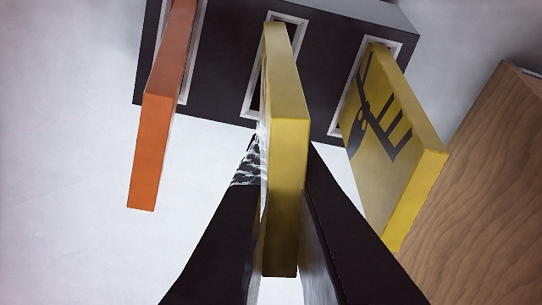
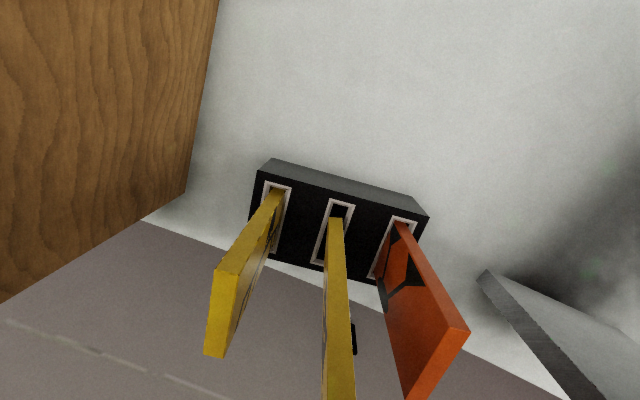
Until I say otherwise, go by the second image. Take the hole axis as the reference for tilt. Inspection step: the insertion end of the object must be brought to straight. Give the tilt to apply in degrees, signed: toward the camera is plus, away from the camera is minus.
-10°
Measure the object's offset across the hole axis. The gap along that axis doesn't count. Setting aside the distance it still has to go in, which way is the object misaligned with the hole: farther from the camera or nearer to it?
Farther
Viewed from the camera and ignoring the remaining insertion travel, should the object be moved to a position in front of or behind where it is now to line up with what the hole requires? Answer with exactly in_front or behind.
in_front
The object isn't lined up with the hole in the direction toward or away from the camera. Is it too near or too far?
Too far
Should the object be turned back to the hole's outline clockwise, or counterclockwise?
clockwise
